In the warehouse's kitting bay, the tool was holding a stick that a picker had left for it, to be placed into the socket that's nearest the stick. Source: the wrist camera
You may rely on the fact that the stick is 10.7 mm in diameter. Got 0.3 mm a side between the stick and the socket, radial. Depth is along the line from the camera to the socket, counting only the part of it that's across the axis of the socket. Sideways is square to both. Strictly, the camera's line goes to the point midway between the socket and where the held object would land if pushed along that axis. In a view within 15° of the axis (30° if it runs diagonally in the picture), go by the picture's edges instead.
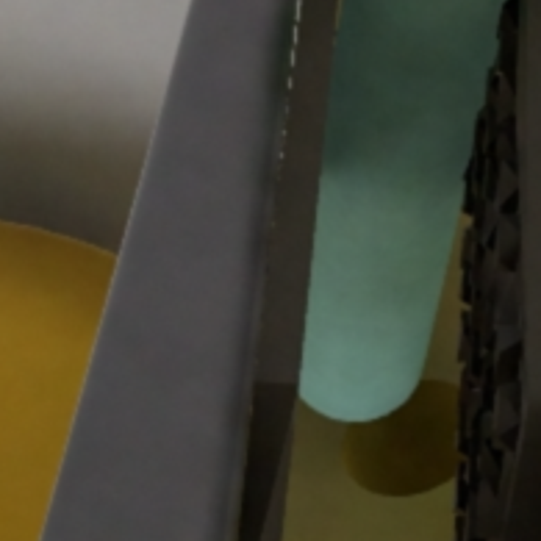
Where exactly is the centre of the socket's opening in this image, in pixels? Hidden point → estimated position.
(412, 436)

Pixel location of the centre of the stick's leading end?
(354, 357)

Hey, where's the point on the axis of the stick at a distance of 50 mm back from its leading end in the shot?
(413, 57)

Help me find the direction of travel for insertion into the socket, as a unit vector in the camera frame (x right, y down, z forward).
[0.20, 0.75, 0.63]

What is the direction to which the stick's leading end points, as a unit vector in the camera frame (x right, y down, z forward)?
[-0.16, 0.49, 0.86]

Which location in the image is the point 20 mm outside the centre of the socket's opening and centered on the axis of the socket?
(344, 263)

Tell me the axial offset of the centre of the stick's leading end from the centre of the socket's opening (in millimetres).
6 mm

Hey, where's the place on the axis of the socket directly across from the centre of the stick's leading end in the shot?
(393, 388)

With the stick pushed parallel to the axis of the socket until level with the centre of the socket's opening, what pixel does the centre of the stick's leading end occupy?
(373, 405)

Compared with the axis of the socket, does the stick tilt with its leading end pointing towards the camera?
No

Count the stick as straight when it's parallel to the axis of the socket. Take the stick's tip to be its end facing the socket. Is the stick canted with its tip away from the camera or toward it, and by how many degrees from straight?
Tip away from the camera, 26°

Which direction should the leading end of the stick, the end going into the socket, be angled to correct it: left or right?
right

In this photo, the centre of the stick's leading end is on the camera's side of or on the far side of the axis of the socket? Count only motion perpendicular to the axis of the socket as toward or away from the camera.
Far side

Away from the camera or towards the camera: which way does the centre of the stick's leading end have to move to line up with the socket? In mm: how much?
Towards, 5 mm
